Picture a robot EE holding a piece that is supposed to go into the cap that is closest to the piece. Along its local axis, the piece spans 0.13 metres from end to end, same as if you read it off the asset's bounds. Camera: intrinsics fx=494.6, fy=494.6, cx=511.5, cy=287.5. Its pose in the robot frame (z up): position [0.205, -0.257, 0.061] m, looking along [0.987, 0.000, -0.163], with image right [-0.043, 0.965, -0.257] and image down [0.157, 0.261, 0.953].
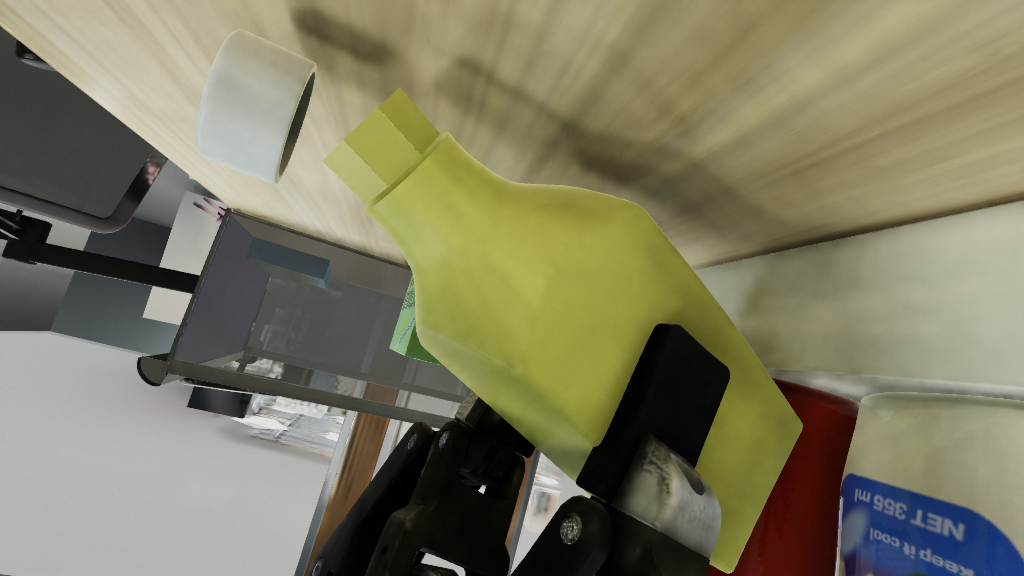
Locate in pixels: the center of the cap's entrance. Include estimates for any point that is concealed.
(296, 125)
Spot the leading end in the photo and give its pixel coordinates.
(360, 123)
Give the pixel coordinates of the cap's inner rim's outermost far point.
(301, 126)
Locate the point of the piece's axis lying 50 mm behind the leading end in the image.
(521, 292)
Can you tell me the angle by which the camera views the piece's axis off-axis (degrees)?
88°
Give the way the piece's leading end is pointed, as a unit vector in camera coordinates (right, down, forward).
[-0.64, -0.67, -0.38]
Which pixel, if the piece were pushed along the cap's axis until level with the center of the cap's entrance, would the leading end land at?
(298, 97)
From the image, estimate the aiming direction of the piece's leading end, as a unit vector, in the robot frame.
[-0.45, -0.79, -0.41]
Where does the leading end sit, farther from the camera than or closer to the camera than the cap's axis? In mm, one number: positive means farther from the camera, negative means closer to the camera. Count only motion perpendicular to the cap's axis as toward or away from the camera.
-12
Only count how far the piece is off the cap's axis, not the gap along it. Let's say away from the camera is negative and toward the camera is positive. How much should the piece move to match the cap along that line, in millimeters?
-12 mm
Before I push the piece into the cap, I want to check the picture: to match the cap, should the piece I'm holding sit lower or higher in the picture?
lower
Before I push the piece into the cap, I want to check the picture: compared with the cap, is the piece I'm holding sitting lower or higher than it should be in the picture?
higher
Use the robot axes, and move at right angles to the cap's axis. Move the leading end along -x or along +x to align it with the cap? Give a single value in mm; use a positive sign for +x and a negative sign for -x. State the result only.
12
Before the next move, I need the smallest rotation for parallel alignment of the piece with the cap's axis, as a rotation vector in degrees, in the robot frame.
[-22, 9, 7]
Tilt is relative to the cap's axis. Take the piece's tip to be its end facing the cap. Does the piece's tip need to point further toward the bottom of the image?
Yes
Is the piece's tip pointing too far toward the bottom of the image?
No
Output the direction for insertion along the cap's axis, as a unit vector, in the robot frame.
[-0.38, -0.93, 0.00]
